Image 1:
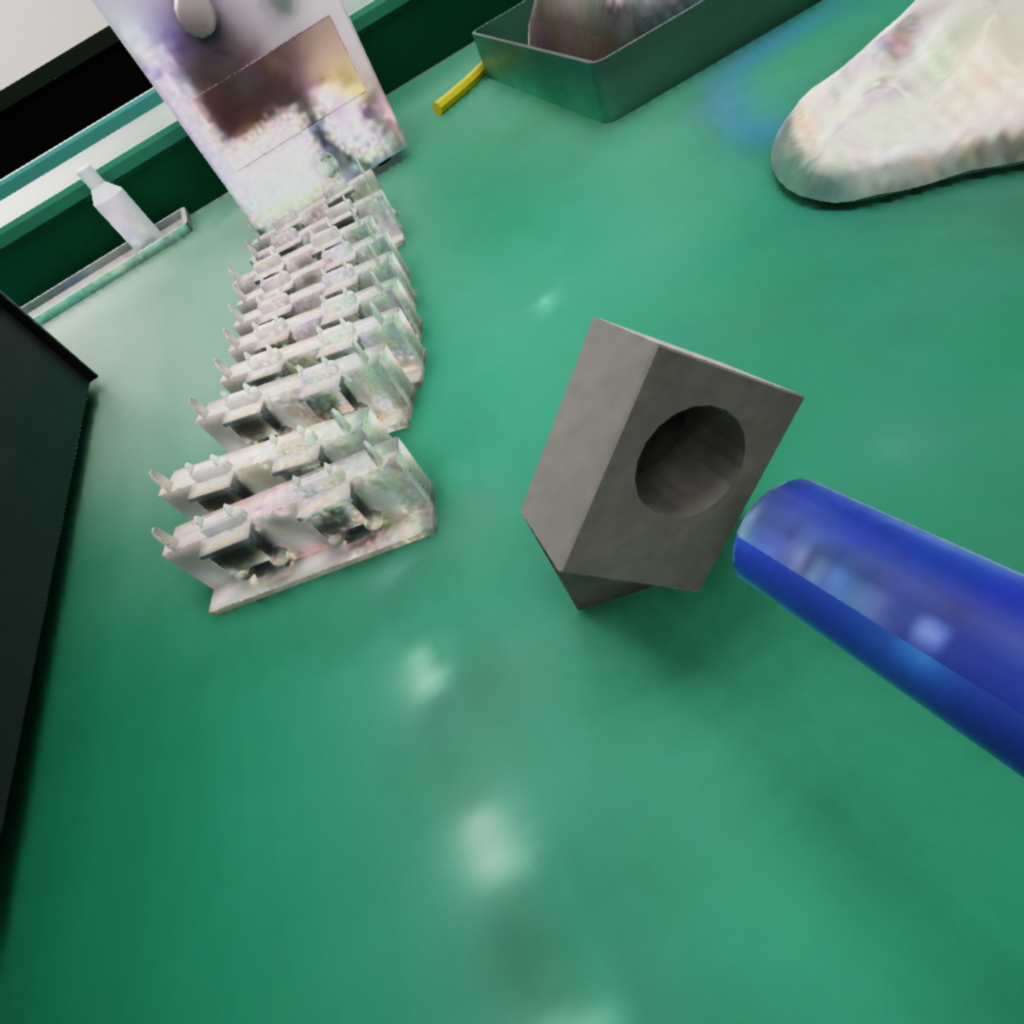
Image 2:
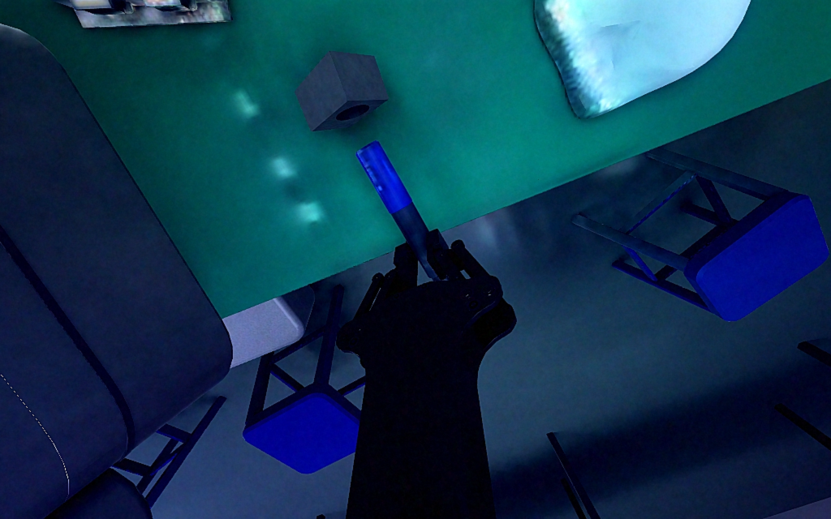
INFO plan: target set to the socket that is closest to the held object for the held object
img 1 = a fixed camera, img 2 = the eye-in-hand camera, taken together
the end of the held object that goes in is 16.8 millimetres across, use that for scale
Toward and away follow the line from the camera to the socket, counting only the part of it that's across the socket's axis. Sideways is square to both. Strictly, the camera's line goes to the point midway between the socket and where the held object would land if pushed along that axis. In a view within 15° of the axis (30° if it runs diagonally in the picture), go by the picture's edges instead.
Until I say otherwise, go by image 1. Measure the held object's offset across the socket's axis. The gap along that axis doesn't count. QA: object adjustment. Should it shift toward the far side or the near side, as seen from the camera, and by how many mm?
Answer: Near side, 1.9 mm

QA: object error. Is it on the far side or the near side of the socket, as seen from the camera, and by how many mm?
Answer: Far side, 1.9 mm

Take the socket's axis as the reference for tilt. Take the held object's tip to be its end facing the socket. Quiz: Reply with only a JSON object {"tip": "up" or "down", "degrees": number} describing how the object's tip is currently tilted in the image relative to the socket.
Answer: {"tip": "down", "degrees": 6}

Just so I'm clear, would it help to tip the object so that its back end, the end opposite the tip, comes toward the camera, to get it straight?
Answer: Yes

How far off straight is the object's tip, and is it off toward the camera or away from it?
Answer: 10°, toward the camera

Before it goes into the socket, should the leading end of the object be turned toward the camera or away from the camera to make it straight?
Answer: away

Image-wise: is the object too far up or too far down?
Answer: Too far down
